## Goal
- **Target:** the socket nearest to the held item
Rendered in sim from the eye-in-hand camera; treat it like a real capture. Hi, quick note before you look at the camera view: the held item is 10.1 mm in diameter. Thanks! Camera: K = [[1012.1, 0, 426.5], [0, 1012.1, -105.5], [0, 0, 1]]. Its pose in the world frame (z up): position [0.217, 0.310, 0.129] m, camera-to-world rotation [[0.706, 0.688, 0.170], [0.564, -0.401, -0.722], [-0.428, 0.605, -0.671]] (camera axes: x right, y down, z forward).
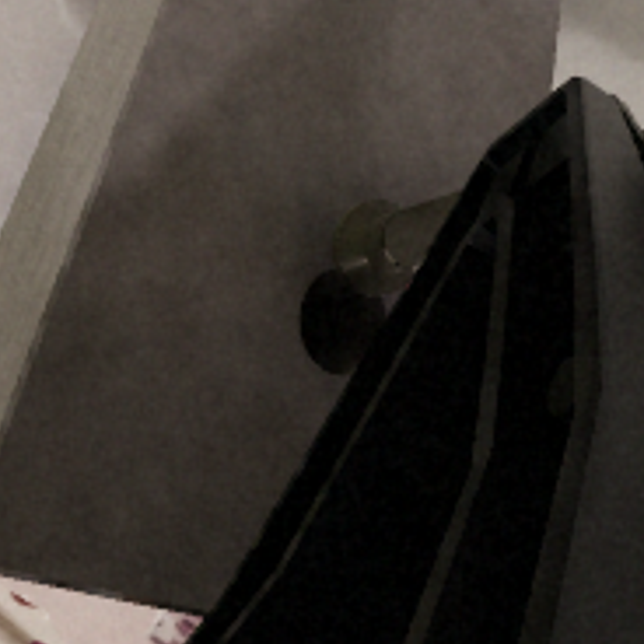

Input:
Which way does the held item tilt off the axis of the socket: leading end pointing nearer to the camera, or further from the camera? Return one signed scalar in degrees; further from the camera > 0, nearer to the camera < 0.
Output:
10
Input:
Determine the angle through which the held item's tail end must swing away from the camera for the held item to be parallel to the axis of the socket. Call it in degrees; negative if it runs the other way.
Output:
10
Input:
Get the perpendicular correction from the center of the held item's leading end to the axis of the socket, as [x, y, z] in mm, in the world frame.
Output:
[3.6, 0.0, 6.1]
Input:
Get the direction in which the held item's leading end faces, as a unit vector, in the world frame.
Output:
[0.11, -0.98, -0.14]
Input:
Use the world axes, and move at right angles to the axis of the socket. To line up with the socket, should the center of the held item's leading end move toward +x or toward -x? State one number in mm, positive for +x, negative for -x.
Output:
4
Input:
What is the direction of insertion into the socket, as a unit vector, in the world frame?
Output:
[0.00, -1.00, 0.00]
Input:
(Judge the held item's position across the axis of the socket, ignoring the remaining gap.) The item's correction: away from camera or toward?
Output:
Toward the camera.
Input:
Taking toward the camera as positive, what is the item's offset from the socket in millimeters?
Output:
-2 mm
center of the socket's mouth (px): (344,320)
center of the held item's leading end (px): (371,248)
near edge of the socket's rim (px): (300,331)
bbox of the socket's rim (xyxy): [299, 267, 386, 376]
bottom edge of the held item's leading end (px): (380,295)
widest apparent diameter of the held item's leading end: 93 px
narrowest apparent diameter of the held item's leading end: 82 px
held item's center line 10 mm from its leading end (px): (407,238)
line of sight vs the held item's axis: 23°
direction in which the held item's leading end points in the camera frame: [-0.42, 0.39, 0.82]
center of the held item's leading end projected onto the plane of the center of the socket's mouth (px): (347,255)
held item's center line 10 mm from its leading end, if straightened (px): (420,234)
